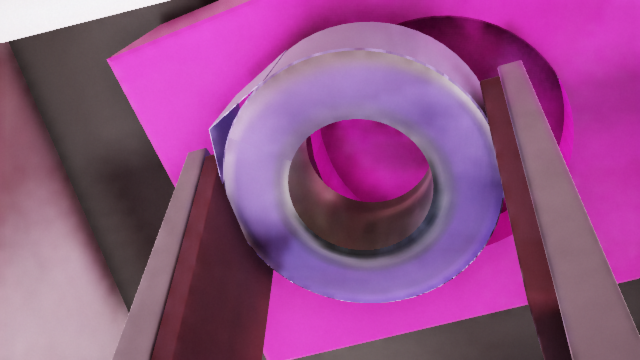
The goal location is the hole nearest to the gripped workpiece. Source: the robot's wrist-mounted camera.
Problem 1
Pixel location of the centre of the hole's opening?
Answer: (431, 140)
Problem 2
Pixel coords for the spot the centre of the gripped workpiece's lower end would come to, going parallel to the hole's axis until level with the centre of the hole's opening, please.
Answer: (365, 124)
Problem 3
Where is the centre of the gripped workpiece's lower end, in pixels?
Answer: (360, 142)
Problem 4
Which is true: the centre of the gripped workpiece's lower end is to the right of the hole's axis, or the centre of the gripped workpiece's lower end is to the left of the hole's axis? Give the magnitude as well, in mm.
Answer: 12.6 mm left
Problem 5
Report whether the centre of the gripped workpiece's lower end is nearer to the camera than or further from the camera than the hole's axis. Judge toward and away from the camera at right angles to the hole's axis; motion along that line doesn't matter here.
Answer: nearer
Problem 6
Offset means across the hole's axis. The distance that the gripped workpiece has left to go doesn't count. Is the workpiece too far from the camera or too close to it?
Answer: Too close to the camera, by 1.6 mm.
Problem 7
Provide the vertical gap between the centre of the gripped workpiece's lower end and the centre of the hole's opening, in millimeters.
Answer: 8.7
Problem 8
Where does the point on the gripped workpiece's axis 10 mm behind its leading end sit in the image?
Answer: (354, 165)
